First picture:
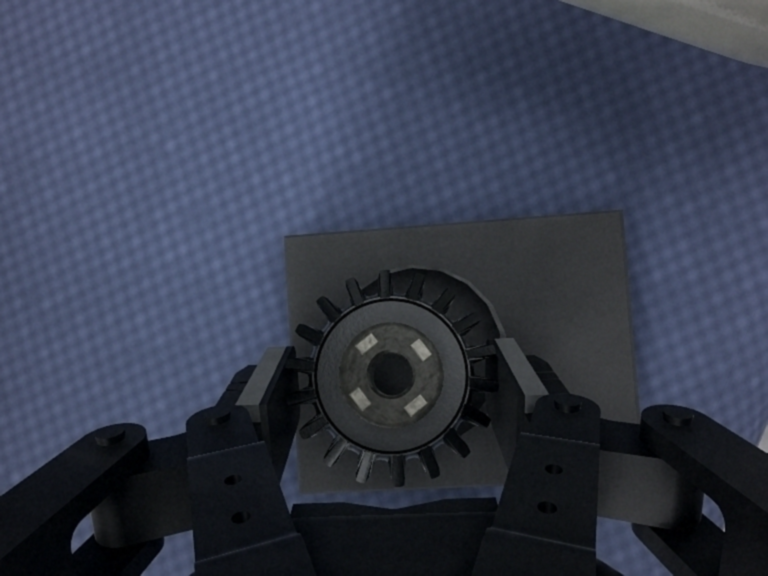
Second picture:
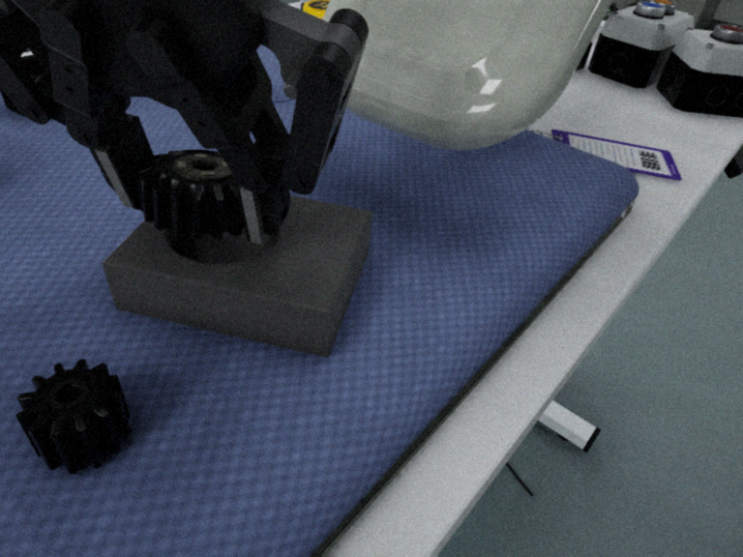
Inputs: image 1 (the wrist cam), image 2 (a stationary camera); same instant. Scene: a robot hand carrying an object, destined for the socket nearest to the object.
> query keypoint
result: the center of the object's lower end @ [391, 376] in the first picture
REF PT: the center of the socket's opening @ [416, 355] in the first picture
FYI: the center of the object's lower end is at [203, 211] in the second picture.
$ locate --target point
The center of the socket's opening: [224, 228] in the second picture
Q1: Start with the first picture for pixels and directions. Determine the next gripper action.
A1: Tilt the object's tail end 3° left and 9° down in the image, pivoting on its leading end. Move the object 7 mm right and 5 mm up in the image. Then slide it straight in.
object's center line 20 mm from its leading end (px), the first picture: [391, 374]
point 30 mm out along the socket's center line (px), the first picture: [414, 365]
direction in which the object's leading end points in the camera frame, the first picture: [0.02, 0.18, 0.98]
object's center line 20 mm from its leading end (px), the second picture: [204, 170]
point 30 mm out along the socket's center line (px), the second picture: [218, 171]
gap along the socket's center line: 10 mm
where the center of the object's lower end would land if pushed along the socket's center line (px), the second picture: [206, 230]
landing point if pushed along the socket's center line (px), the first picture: [393, 372]
